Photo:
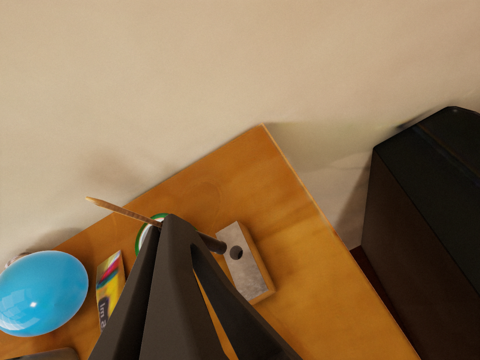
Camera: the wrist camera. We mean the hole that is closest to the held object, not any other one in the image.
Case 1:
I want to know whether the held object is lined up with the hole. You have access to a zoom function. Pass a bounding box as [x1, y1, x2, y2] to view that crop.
[190, 210, 290, 310]
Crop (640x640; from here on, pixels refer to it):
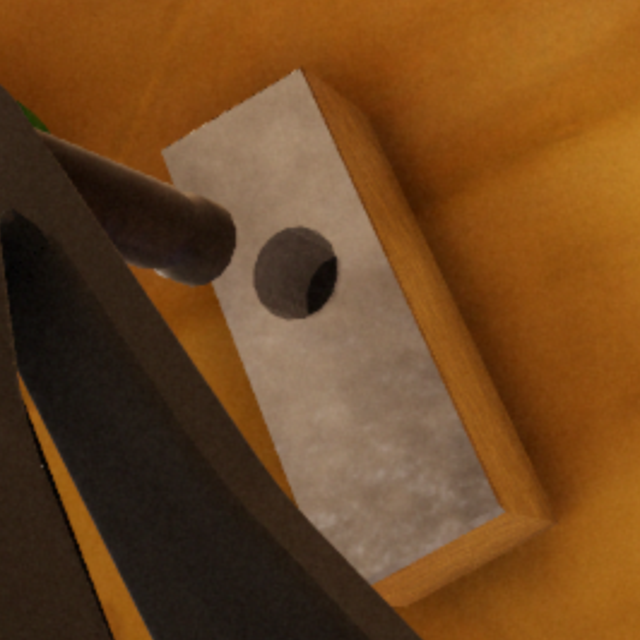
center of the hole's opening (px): (295, 272)
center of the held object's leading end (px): (204, 244)
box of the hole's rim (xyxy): [253, 226, 337, 320]
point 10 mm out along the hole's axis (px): (253, 252)
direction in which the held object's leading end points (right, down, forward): [0.47, 0.41, 0.78]
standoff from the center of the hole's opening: 19.1 mm
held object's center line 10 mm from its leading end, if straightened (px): (151, 220)
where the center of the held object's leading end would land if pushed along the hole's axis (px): (289, 283)
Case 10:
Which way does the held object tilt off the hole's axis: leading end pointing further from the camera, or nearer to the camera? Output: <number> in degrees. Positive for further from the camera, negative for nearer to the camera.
-6
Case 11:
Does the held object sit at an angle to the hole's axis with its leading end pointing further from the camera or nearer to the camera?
nearer
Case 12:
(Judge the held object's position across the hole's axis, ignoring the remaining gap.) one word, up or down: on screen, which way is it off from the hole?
down
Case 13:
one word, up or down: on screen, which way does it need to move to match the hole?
up
